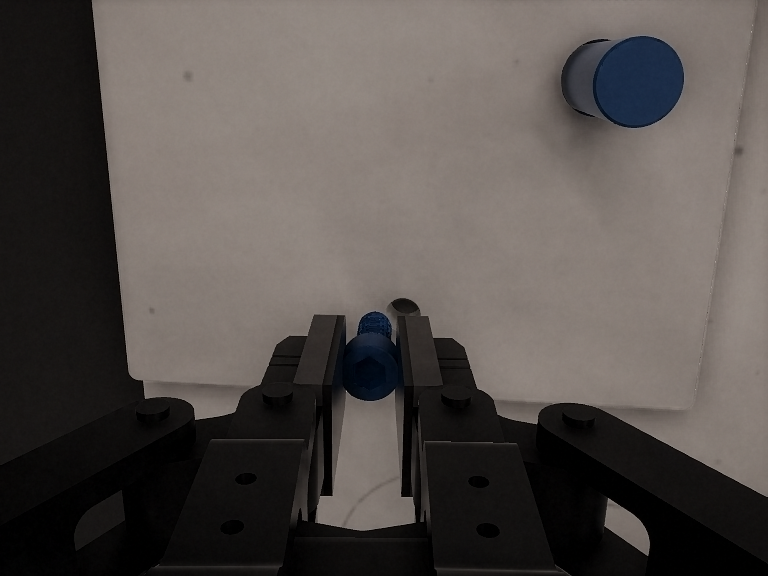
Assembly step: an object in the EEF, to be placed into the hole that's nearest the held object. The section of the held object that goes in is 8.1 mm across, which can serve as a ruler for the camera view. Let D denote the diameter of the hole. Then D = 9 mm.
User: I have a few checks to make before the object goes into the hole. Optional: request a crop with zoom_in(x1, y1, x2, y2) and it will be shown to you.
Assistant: zoom_in(310, 260, 450, 400)
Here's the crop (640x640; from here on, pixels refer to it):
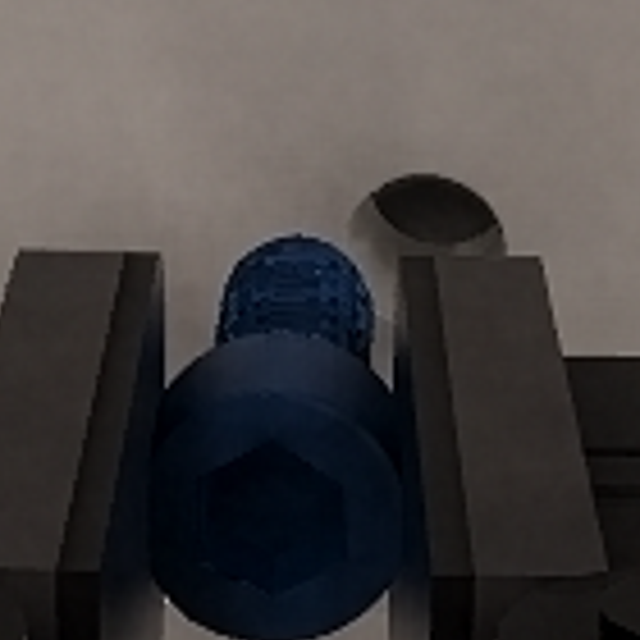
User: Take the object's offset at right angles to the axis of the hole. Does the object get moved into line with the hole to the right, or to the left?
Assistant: right
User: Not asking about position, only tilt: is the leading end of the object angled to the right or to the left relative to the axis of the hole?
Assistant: left
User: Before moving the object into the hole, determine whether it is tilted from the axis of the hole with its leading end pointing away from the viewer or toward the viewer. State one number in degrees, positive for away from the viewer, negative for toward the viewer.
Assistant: 1
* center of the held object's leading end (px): (297, 307)
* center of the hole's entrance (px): (424, 253)
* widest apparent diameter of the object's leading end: 154 px
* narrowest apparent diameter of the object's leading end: 142 px
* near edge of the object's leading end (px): (315, 236)
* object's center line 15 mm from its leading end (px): (284, 413)
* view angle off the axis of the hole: 20°
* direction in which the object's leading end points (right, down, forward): [0.03, -0.29, 0.96]
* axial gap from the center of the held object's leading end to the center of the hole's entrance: 9.8 mm
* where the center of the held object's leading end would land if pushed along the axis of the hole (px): (316, 247)
